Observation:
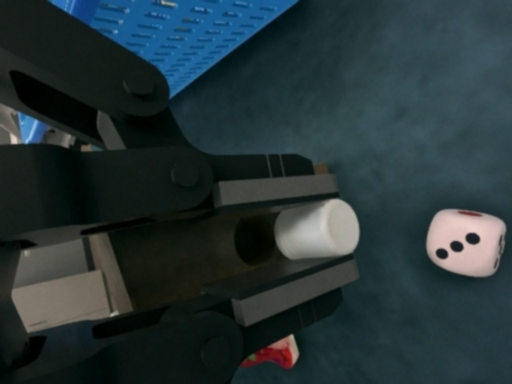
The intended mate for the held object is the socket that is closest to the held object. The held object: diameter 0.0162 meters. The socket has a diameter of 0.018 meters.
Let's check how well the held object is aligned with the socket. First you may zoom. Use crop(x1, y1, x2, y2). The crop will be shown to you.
crop(210, 160, 400, 350)
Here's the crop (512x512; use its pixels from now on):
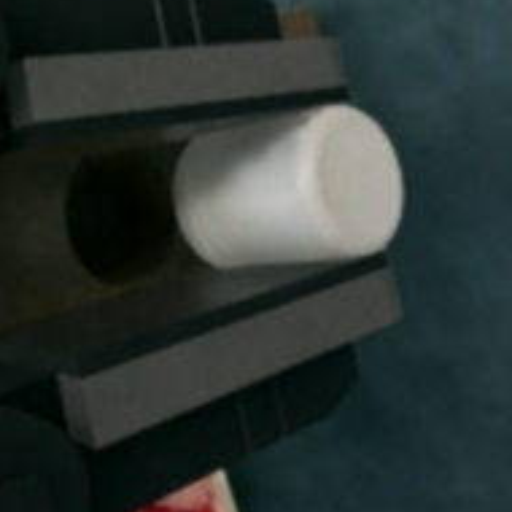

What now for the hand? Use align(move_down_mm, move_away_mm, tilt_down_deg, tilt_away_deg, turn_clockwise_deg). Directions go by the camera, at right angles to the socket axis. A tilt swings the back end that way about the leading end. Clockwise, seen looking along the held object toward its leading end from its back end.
align(0.6, -3.5, 1, 5, 0)
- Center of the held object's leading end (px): [227, 197]
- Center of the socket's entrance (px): [122, 213]
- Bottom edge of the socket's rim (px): [130, 287]
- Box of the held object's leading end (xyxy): [172, 128, 277, 269]
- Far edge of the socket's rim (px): [174, 208]
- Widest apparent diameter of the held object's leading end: 143 px
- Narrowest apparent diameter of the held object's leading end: 104 px
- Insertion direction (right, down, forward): [-0.64, 0.19, 0.75]
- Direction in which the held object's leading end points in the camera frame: [-0.57, 0.21, 0.79]
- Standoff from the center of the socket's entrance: 14.8 mm
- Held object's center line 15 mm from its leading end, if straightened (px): [338, 185]
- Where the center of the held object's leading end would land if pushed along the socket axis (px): [143, 206]
